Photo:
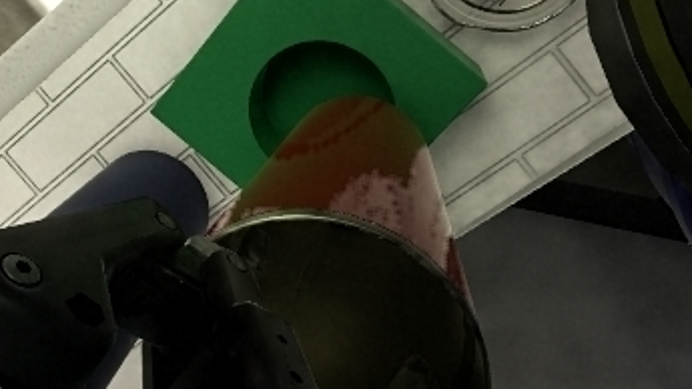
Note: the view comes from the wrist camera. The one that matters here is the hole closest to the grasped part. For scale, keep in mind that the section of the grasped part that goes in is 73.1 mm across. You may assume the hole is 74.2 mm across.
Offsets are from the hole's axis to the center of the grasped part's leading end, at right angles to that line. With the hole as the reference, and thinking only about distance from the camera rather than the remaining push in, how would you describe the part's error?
Further from the camera than the target
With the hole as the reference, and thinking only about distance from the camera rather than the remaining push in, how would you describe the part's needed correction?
Closer to the camera
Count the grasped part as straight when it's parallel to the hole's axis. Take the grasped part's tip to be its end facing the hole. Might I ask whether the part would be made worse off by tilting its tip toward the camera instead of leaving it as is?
No
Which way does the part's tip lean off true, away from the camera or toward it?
Away
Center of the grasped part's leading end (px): (357, 163)
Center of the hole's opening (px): (321, 113)
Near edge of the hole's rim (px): (341, 44)
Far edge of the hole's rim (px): (301, 179)
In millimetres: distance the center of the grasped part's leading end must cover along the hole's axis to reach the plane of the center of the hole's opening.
Hard to tell at this size: roughly 5 to 35 mm. A closer look would settle it.
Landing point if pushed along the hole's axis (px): (359, 156)
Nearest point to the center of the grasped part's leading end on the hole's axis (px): (318, 119)
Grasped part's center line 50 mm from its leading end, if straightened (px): (347, 213)
